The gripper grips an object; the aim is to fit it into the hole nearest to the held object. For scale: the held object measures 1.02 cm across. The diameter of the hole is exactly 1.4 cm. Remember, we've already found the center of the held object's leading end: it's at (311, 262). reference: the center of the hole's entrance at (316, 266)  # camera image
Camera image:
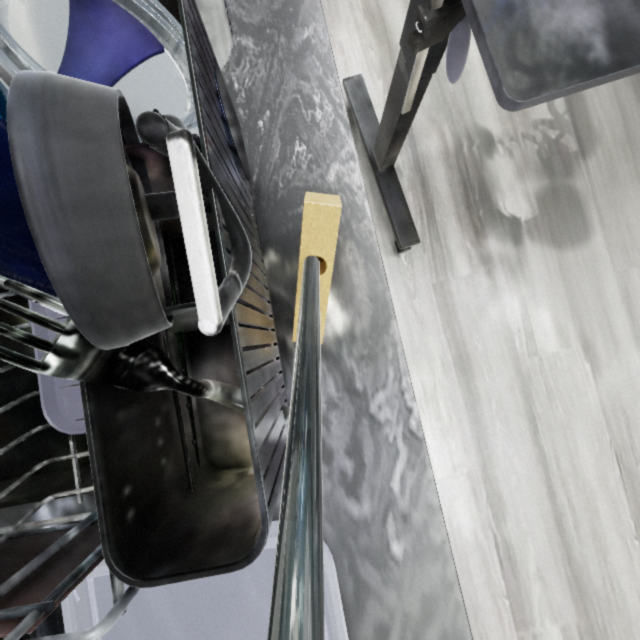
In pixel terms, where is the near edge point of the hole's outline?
(316, 256)
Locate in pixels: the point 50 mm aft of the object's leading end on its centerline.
(310, 299)
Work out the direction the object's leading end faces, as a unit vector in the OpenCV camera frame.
[-0.01, -0.53, 0.85]
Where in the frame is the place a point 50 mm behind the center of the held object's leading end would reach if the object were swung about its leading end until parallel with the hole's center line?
(309, 298)
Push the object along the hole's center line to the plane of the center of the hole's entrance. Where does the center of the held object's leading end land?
(311, 261)
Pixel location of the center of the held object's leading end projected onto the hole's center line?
(316, 267)
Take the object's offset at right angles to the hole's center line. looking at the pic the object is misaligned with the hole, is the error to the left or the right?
to the left
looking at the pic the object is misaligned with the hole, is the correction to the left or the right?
to the right
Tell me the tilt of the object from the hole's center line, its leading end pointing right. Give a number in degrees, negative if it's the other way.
-0.7
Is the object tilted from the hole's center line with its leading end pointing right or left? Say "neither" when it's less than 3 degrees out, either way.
neither
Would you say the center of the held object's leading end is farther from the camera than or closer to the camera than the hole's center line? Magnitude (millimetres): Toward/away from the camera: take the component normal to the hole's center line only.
Closer, 3.3 mm
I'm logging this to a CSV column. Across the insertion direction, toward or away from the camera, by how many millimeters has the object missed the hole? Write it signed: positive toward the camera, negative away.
3.3
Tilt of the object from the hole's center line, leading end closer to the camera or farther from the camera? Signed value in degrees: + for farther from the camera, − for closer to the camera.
-0.7
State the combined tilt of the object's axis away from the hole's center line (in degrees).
1.0 degrees
